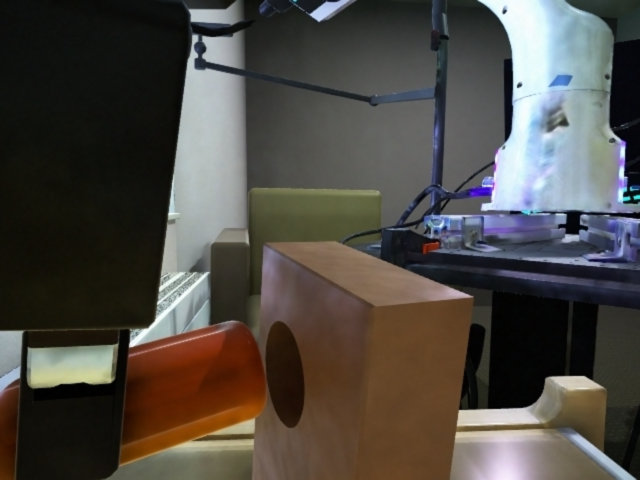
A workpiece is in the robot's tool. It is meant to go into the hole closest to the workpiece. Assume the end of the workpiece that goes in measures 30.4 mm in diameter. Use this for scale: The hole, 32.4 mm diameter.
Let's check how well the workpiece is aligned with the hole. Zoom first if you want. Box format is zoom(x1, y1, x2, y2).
zoom(100, 210, 360, 470)
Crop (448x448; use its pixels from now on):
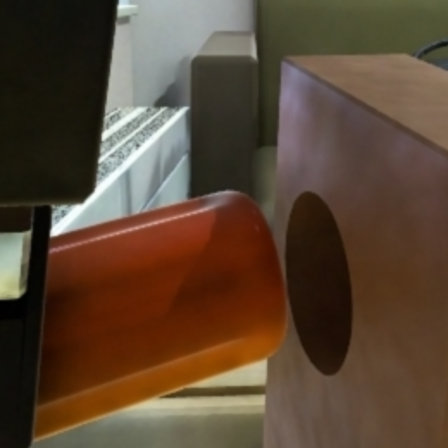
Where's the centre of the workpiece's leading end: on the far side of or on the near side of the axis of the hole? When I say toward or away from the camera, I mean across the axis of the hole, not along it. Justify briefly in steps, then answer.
Leading end at [268, 265], hole at [315, 281]
Gap along the axis ≈ 7.2 mm
Pushed straight in, it lands at [305, 259]
Its miss has a component of 7.6 px to the far side
Scale that way ≈ 1.91 px/mm
Offset = 7.6 / 1.91 = 4.0 mm
Final answer: far side
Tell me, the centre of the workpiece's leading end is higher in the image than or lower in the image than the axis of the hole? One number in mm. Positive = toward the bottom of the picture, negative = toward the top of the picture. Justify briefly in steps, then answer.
Leading end at [268, 265], hole at [315, 281]
Gap along the axis ≈ 7.2 mm
Pushed straight in, it lands at [305, 259]
Its miss has a component of 22.3 px toward the top of the picture
Scale that way ≈ 5.62 px/mm
Offset = 22.3 / 5.62 = 4.0 mm
Final answer: -4.0
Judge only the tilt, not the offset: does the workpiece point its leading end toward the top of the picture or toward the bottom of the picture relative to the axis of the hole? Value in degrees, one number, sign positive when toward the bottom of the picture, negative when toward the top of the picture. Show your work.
Leading end at [268, 265]
30 mm back along its center line: [96, 316]
If it were straight, that would be at [94, 290]
The difference has a component of 26.3 px toward the bottom of the picture
At about 6.24 px/mm, that's 26.3 / 6.24 = 4.2 mm
Its back end leans asin(4.2 / 30) = 8° that way, so its leading end points toward the top of the picture
Final answer: -8
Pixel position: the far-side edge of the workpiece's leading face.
[253, 267]
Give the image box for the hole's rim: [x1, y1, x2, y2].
[285, 191, 352, 375]
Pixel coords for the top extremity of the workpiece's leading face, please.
[250, 192]
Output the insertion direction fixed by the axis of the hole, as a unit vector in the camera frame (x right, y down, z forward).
[0.89, -0.02, 0.45]
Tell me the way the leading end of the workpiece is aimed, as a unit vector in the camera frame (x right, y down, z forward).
[0.90, -0.18, 0.39]
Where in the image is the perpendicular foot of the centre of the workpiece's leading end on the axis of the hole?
[277, 287]
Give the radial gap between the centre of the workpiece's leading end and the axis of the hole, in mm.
5.6 mm
